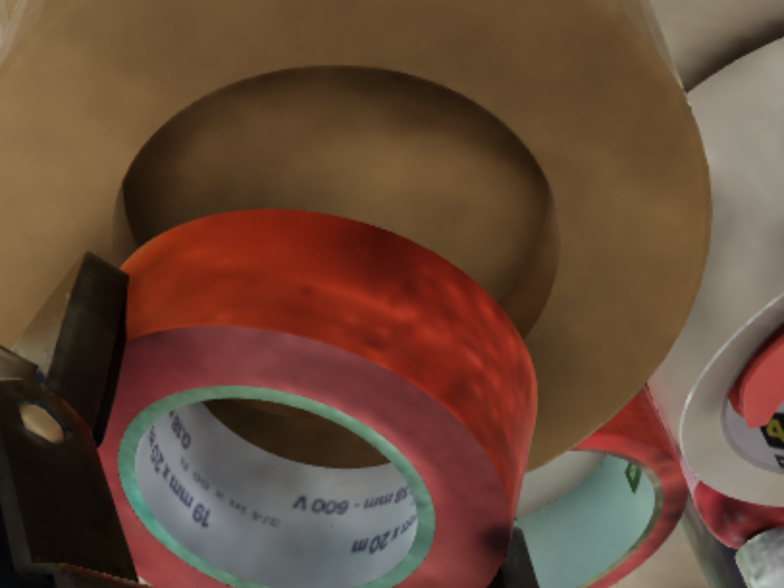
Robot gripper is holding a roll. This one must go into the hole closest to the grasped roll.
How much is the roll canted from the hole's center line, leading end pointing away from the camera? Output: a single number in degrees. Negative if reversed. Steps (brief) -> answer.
If it were straight, the roll would be seen about 41° from end-on
It's seen about 47° from end-on
Its back end leans 47 - 41 = 6° farther from the camera, so its leading end points closer to the camera
Final answer: -6
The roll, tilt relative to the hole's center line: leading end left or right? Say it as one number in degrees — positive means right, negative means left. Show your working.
Leading end at (315,374)
10 mm back along its center line: (296,437)
If it were straight, that would be at (314,433)
The difference has a component of 17.6 px left
At about 8.79 px/mm, that's 17.6 / 8.79 = 2.0 mm
Its back end leans asin(2.0 / 10) = 12° that way, so its leading end points right
Final answer: 12
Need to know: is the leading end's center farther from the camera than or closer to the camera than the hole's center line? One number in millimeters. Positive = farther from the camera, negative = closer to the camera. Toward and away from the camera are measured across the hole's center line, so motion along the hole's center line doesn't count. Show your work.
Leading end at (315,374), hole at (335,255)
Gap along the axis ≈ 8.6 mm
Pushed straight in, it lands at (315,328)
Its miss has a component of 73.2 px farther from the camera
Scale that way ≈ 6.47 px/mm
Offset = 73.2 / 6.47 = 11.3 mm
Final answer: 11.3
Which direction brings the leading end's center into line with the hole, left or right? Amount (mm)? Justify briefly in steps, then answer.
Leading end at (315,374), hole at (335,255)
Gap along the axis ≈ 8.6 mm
Pushed straight in, it lands at (315,328)
Its miss has a component of 19.5 px left
Scale that way ≈ 8.21 px/mm
Offset = 19.5 / 8.21 = 2.4 mm
Final answer: 2.4 mm right
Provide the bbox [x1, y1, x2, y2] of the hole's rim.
[111, 66, 560, 419]
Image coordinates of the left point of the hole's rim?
(110,254)
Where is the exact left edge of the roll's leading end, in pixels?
(101,342)
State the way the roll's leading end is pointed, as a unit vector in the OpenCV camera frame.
[0.18, -0.60, 0.78]
